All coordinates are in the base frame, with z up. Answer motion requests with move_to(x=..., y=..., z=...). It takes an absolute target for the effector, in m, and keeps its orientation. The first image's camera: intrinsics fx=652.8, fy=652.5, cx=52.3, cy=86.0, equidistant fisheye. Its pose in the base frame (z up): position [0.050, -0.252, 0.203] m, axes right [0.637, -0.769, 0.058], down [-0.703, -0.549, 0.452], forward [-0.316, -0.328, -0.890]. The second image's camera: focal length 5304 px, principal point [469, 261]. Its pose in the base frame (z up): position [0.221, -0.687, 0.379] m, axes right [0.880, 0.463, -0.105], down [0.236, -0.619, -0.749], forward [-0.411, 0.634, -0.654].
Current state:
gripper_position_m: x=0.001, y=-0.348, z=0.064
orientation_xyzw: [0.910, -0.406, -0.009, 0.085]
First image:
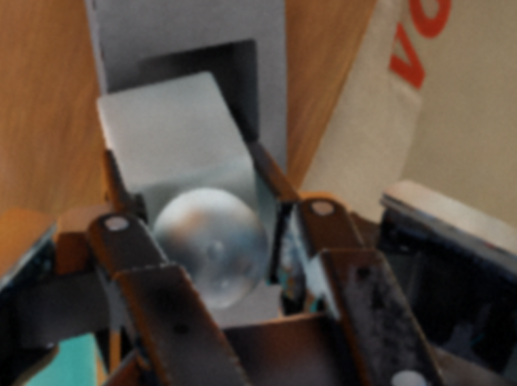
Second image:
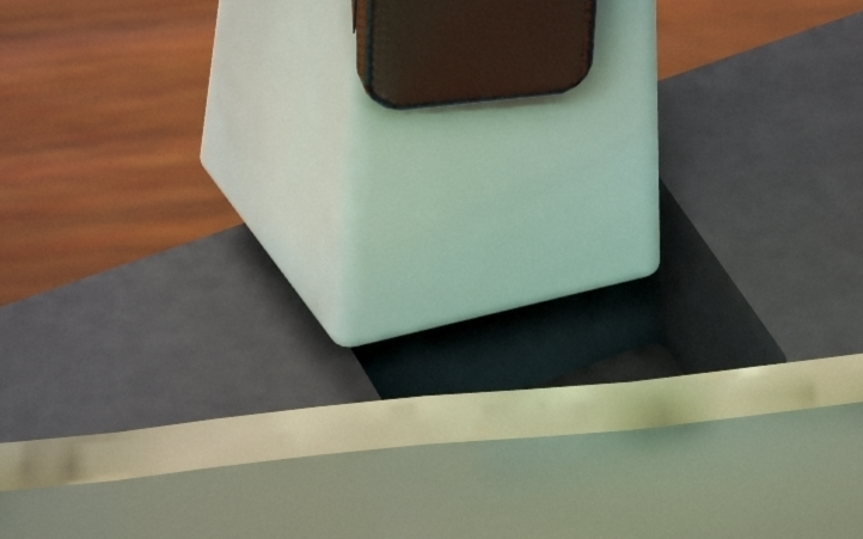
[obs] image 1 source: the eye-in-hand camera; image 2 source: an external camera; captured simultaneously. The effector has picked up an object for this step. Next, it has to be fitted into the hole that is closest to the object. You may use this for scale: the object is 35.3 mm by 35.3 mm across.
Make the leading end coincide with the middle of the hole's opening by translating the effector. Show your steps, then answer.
Now at x=0.001, y=-0.348, z=0.064
Move by x=0.015, y=-0.004, z=-0.005
x: 0.001 + 0.015 = 0.016
y: -0.348 - 0.004 = -0.352
z: 0.064 - 0.005 = 0.059
Final answer: move_to(x=0.016, y=-0.352, z=0.059)
